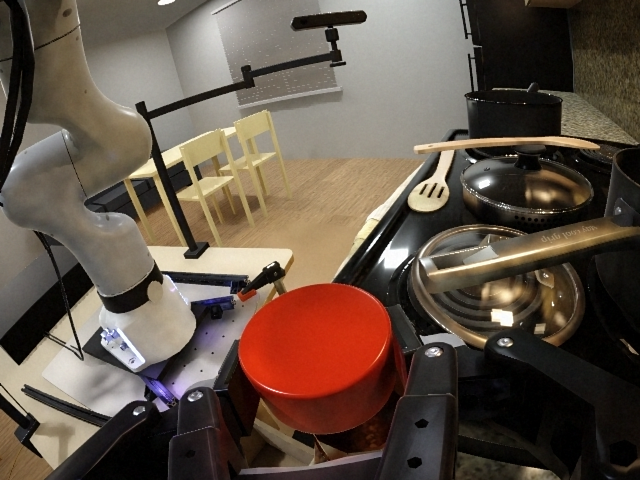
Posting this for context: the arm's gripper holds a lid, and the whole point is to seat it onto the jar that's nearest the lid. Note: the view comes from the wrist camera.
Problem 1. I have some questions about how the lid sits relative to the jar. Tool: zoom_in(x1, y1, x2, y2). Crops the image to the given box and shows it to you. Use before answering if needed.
zoom_in(240, 160, 560, 480)
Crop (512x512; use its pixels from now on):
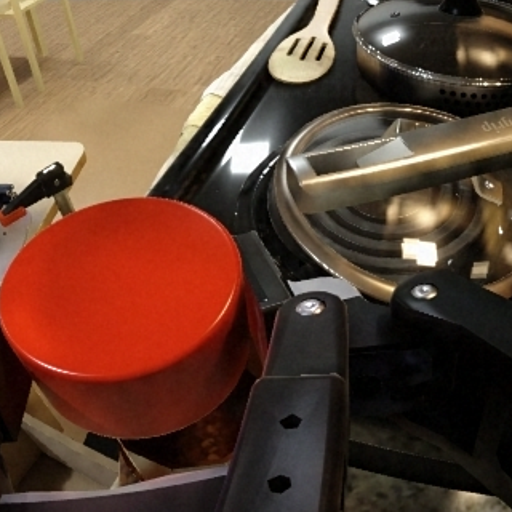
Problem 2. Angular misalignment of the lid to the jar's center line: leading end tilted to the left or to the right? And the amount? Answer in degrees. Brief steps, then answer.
Leading end at (140, 346)
20 mm back along its center line: (122, 298)
If it were straight, that would be at (123, 298)
The difference has a component of 1.1 px to the left
At about 4.4 px/mm, that's 1.1 / 4.4 = 0.2 mm
Its rear end leans asin(0.2 / 20) = 1° that way, so its leading end points to the right
So: right, 1°
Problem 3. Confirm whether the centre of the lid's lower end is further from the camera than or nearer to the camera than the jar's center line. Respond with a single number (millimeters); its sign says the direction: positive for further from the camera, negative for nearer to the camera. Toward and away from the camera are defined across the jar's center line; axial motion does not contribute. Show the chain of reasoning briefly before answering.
Leading end at (140, 346), jar at (192, 384)
Gap along the axis ≈ 12.4 mm
Pushed straight on, it lands at (149, 370)
Its miss has a component of 25.8 px further from the camera
Scale that way ≈ 3.08 px/mm
Offset = 25.8 / 3.08 = 8.4 mm
So: 8.4
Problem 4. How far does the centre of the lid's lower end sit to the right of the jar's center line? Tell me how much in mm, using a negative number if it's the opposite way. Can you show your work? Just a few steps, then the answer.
Leading end at (140, 346), jar at (192, 384)
Gap along the axis ≈ 12.4 mm
Pushed straight on, it lands at (149, 370)
Its miss has a component of 37.1 px to the left
Scale that way ≈ 3.75 px/mm
Offset = 37.1 / 3.75 = 9.9 mm
So: -9.9
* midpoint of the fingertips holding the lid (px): (129, 290)
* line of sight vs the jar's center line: 30°
